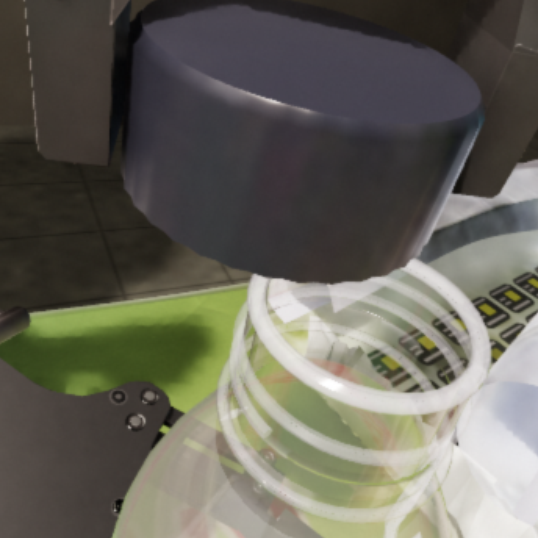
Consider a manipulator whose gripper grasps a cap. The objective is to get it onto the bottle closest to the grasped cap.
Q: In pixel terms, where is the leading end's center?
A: (280, 179)
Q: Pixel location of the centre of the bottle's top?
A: (371, 304)
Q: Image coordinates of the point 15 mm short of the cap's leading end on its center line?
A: (308, 69)
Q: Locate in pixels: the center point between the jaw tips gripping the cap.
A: (289, 132)
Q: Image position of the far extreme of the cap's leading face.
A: (309, 123)
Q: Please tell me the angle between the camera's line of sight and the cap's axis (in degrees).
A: 60.7°
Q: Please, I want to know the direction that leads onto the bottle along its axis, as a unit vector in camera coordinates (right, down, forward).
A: [-0.19, 0.83, 0.53]
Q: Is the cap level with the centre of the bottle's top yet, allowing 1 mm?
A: no
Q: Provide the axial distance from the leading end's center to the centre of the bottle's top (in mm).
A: 13 mm
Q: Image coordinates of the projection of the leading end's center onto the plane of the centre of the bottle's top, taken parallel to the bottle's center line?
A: (262, 259)
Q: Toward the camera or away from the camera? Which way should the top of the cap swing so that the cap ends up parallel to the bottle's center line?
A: away
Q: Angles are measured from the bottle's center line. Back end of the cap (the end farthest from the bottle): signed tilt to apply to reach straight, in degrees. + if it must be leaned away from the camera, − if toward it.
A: 2.4°
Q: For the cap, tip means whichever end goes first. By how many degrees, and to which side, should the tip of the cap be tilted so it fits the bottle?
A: 1.7° to the right
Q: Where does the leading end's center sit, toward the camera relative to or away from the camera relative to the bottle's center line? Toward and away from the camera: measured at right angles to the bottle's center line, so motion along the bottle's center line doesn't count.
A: away
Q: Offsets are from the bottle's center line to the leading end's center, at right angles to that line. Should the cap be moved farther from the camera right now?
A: No
